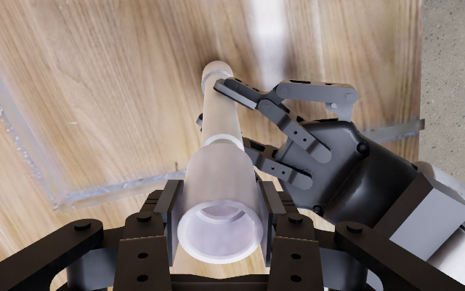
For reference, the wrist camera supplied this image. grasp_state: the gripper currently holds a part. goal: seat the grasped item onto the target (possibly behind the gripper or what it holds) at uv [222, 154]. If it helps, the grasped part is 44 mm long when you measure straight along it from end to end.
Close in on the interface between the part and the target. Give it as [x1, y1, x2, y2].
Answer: [130, 40, 350, 260]
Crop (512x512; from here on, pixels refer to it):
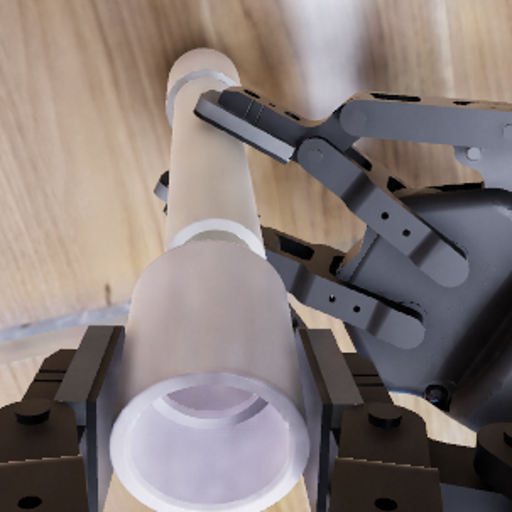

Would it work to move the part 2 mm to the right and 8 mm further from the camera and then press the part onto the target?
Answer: Not yet. Swing the part's tail end 2.8° nearer to the camera, pivoting on its leading end. Then make that move, and guide it straight on.
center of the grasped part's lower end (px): (210, 307)
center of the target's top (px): (214, 266)
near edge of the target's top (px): (212, 219)
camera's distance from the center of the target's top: 20.4 cm
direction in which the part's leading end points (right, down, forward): [-0.03, -0.48, 0.87]
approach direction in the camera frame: [-0.05, -0.44, 0.90]
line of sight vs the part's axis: 33.4°
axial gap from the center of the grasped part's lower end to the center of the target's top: 34 mm
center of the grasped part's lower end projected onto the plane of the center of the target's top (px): (207, 240)
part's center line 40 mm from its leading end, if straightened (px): (214, 427)
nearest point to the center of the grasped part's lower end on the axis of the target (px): (218, 337)
